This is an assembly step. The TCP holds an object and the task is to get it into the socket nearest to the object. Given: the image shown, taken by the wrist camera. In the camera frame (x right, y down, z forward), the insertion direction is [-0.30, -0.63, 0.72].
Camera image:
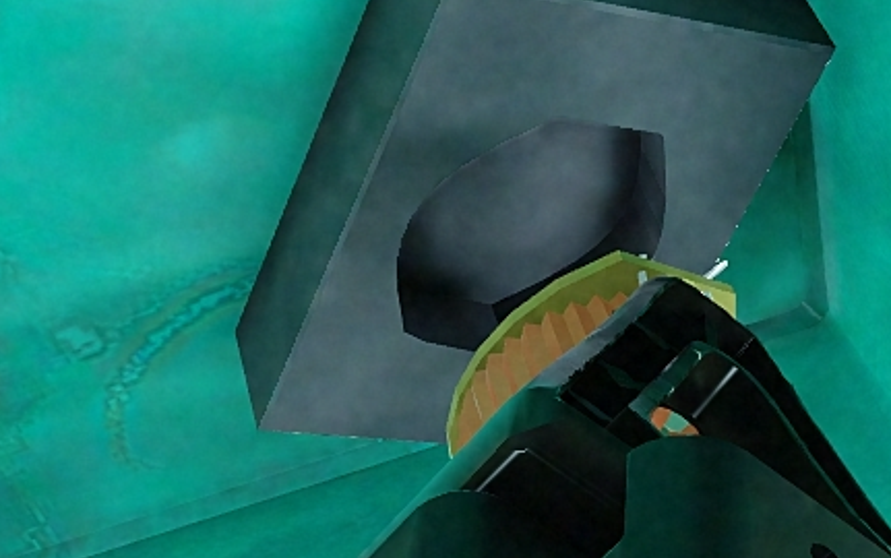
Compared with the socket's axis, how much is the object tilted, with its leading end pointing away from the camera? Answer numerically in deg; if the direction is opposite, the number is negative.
+0.3
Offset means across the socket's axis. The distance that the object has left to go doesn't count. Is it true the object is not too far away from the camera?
Yes
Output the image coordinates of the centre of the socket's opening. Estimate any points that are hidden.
(532, 244)
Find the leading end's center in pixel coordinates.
(589, 372)
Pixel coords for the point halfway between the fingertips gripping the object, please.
(589, 430)
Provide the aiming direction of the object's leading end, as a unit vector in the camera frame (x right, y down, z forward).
[-0.29, -0.62, 0.73]
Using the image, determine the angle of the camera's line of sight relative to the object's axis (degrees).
48.6°
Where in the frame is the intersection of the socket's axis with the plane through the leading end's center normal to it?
(590, 387)
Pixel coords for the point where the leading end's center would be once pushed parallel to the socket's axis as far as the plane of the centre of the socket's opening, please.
(532, 229)
